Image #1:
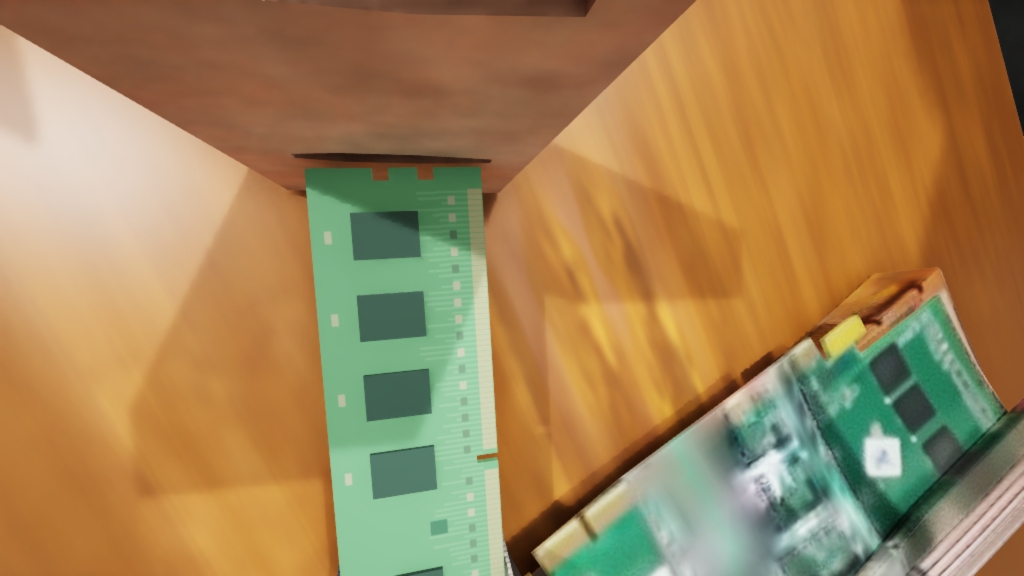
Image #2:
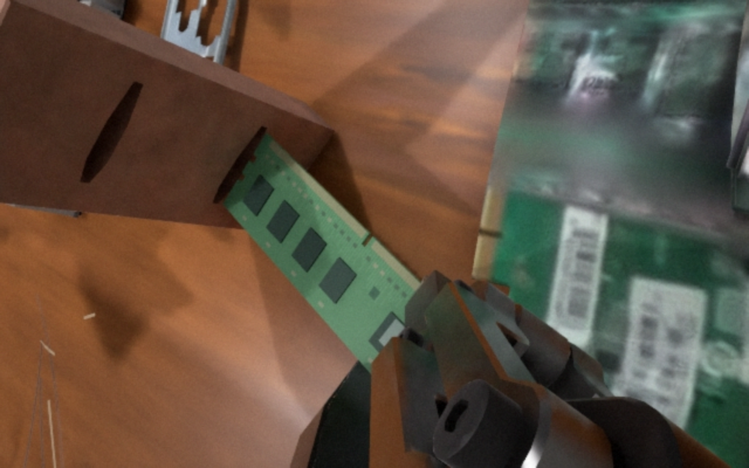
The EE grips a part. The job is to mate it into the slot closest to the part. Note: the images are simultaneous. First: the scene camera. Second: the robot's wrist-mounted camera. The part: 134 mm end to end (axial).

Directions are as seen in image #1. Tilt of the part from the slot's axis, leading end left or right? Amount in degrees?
1° left
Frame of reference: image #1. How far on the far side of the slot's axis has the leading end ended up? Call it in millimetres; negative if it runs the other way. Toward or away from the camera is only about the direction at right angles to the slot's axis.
2.0
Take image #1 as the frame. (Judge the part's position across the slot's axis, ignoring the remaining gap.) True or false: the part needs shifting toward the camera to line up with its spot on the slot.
True
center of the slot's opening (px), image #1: (396, 159)
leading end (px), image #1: (396, 167)
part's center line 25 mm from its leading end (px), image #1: (404, 307)
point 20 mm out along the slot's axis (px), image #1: (400, 274)
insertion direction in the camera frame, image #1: [-0.02, -1.00, -0.05]
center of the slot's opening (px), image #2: (239, 166)
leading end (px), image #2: (244, 169)
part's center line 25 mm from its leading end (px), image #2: (285, 214)
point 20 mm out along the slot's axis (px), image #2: (270, 202)
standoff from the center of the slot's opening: 1.0 mm
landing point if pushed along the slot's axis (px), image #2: (243, 167)
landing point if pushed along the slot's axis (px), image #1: (396, 161)
